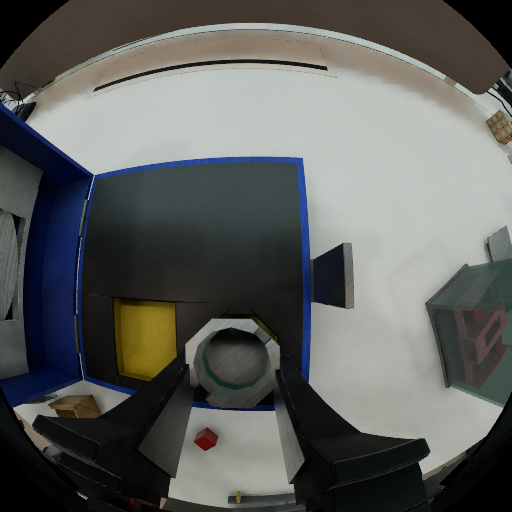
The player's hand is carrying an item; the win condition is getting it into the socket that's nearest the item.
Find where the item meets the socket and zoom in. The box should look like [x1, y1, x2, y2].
[160, 270, 300, 410]
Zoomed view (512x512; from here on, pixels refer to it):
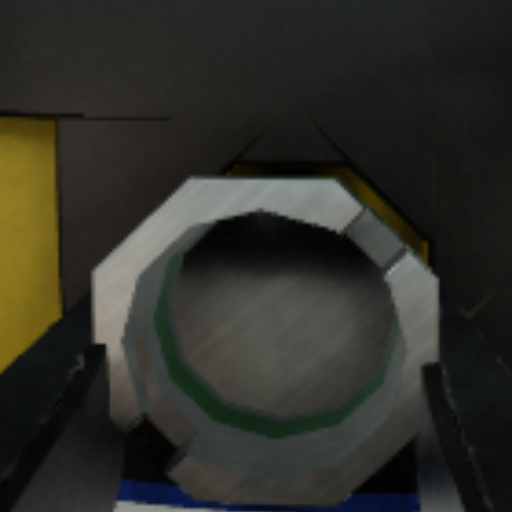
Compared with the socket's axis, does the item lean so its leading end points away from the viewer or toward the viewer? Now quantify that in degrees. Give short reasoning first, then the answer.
If it were straight, the item would be seen about 18° from end-on
It's seen about 11° from end-on
Its back end leans 18 - 11 = 7° toward the viewer, so its leading end points away from the viewer
Final answer: 7 degrees away
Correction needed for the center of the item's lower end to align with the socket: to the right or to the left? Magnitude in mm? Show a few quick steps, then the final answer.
Leading end at (283, 307), socket at (290, 298)
Gap along the axis ≈ 6.0 mm
Pushed straight in, it lands at (286, 297)
Its miss has a component of 4.2 px to the left
Scale that way ≈ 6.22 px/mm
Offset = 4.2 / 6.22 = 0.7 mm
Final answer: 0.7 mm right
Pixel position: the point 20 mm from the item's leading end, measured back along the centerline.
(270, 333)
